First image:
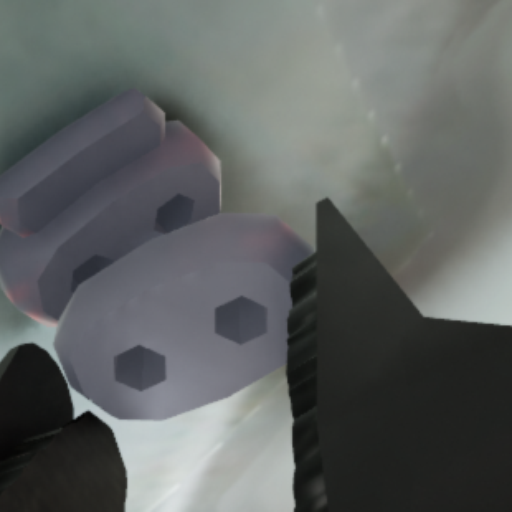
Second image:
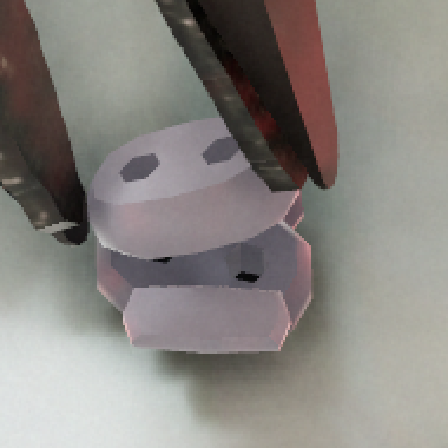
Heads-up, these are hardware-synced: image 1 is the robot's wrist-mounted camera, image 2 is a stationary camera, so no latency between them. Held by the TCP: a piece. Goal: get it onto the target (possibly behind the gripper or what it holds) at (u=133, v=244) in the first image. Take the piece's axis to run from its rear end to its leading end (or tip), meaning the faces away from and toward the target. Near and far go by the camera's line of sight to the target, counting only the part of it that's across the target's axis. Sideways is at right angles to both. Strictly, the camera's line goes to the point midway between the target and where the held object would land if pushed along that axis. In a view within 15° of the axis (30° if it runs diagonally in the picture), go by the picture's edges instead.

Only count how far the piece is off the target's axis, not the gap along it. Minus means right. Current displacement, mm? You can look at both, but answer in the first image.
-1 mm

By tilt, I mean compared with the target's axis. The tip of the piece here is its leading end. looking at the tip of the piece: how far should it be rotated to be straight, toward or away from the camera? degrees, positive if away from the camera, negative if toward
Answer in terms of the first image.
-28°

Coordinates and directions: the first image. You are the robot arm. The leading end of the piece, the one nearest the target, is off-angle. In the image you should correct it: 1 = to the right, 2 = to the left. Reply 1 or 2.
2

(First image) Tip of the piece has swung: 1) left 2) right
2
